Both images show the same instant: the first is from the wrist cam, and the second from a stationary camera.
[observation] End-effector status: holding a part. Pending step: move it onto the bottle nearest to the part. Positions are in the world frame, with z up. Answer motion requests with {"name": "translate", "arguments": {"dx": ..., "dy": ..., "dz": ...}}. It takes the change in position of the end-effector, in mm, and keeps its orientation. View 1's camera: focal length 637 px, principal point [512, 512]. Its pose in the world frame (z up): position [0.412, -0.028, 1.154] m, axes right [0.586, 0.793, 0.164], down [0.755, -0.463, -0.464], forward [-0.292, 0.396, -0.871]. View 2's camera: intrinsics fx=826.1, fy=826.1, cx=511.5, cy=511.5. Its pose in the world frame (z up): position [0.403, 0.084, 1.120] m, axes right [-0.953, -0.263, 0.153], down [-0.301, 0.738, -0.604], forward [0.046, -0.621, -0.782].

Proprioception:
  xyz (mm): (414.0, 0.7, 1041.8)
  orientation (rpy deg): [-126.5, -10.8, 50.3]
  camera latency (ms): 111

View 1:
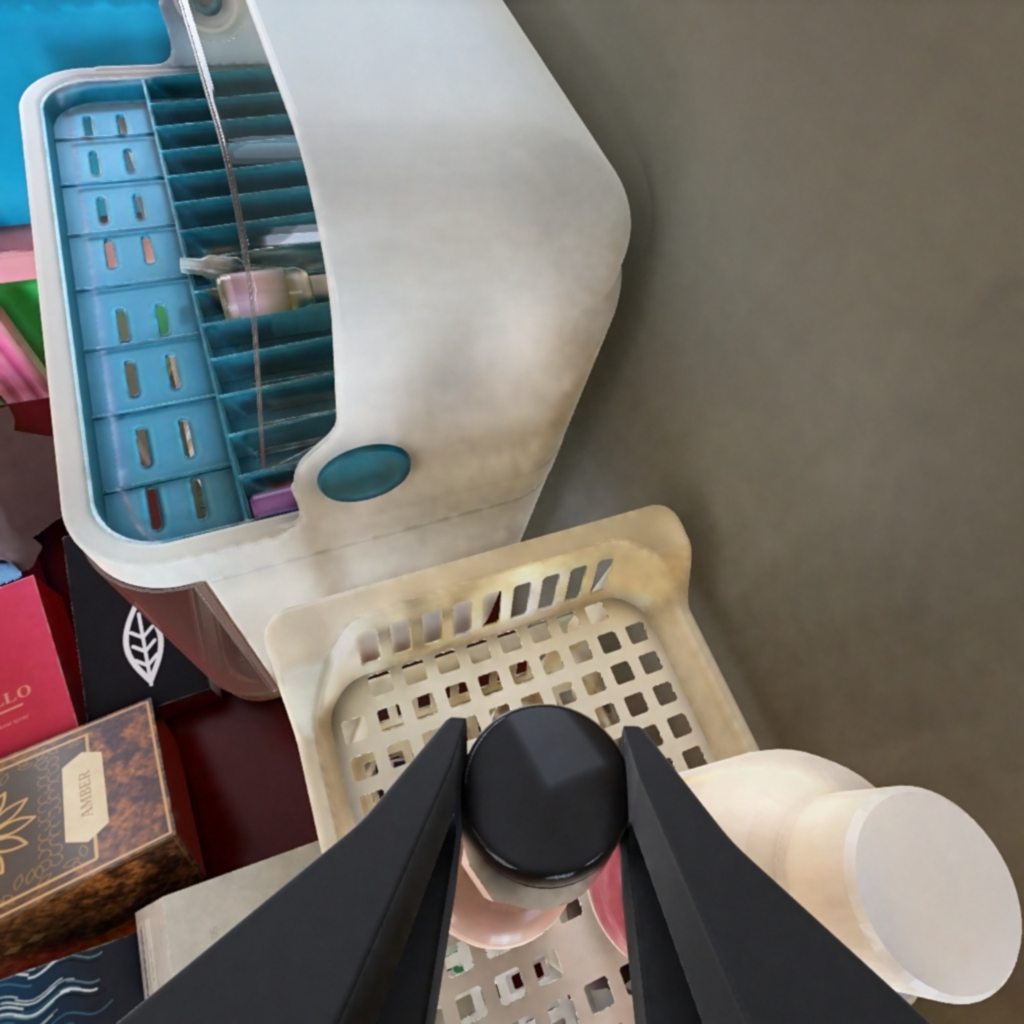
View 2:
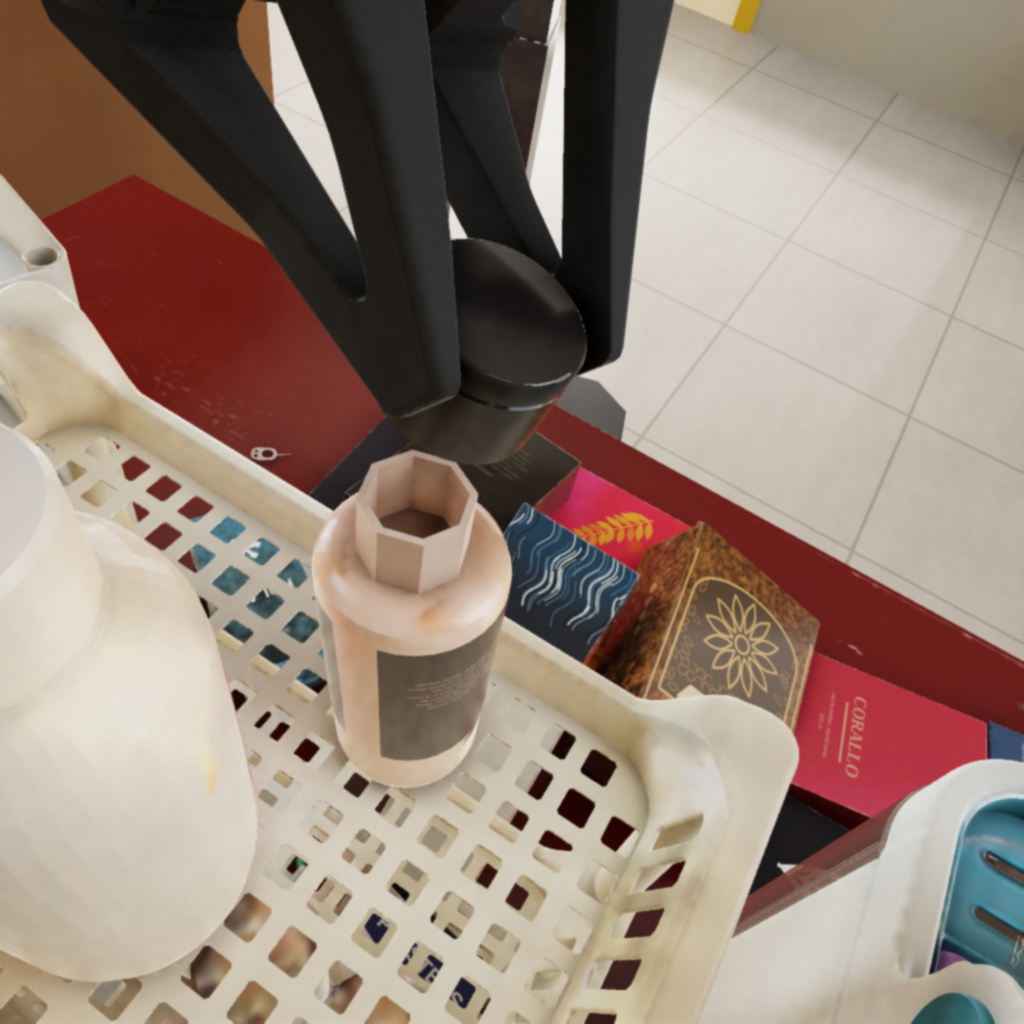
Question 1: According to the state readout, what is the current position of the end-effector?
(414.0, 0.7, 1041.8)
